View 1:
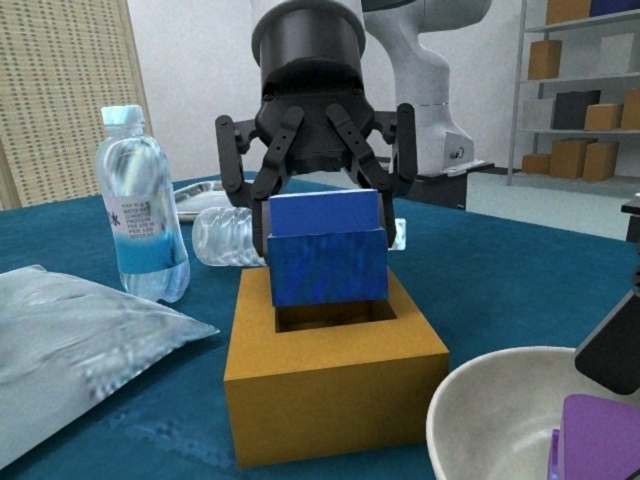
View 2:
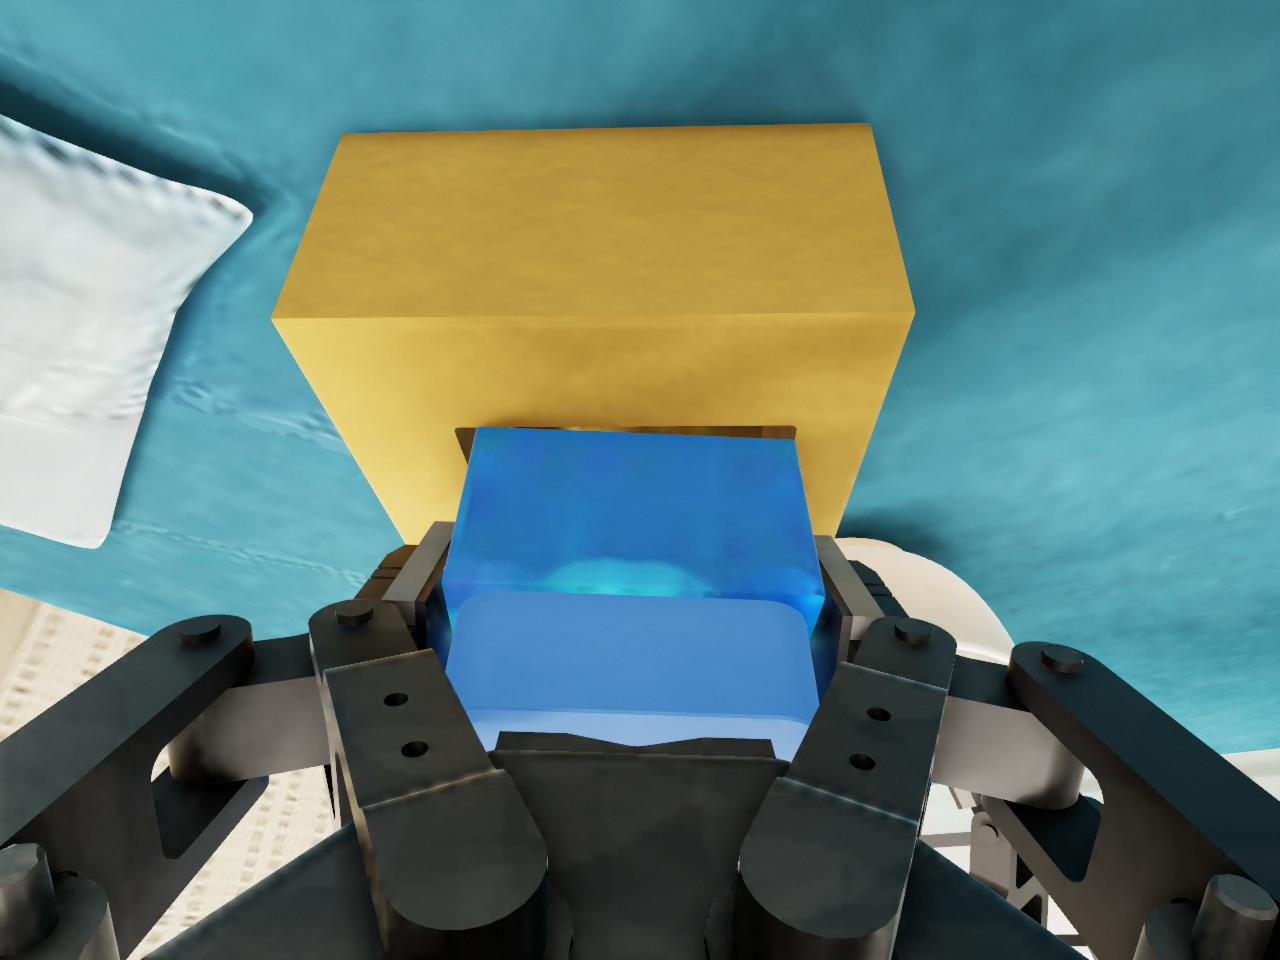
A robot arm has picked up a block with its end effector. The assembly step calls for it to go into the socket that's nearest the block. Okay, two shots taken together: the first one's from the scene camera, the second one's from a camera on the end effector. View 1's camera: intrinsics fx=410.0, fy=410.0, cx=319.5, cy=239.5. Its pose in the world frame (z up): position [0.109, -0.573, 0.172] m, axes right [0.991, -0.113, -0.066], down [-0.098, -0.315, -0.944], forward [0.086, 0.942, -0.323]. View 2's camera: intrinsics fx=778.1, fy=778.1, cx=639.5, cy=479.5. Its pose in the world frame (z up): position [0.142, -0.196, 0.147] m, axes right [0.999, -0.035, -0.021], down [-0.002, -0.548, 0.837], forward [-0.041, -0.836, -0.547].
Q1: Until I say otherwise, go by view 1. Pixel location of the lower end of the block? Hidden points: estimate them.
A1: (328, 287)

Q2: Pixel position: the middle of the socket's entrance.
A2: (329, 298)

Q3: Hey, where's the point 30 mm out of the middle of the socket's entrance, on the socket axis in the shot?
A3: (326, 252)

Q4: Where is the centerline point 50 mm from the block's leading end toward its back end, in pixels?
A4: (322, 205)

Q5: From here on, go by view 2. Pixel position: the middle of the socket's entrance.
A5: (631, 515)

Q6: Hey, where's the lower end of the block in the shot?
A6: (631, 537)

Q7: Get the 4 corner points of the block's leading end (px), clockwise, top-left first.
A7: (475, 425), (798, 439), (749, 622), (501, 613)

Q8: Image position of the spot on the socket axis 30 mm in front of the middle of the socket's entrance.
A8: (627, 639)

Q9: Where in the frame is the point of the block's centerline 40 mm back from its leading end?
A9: (627, 701)

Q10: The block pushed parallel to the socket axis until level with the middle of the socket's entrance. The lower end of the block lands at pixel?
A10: (631, 512)

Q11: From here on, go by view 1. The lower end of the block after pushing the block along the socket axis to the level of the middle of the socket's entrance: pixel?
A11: (329, 297)

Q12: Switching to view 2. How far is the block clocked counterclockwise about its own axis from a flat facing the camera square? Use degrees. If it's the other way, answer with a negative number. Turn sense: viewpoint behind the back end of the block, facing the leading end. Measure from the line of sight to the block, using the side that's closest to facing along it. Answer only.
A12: -1

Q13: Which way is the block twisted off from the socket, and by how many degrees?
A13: Clockwise, 5°

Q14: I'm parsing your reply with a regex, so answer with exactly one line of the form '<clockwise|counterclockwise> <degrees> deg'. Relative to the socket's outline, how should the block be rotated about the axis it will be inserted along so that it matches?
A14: counterclockwise 5 deg

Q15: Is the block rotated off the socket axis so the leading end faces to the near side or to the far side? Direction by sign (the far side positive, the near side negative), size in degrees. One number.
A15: 11

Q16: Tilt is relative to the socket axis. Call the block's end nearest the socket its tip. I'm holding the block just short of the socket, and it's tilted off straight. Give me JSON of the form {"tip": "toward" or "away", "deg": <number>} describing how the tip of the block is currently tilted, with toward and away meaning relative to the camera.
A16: {"tip": "away", "deg": 11}
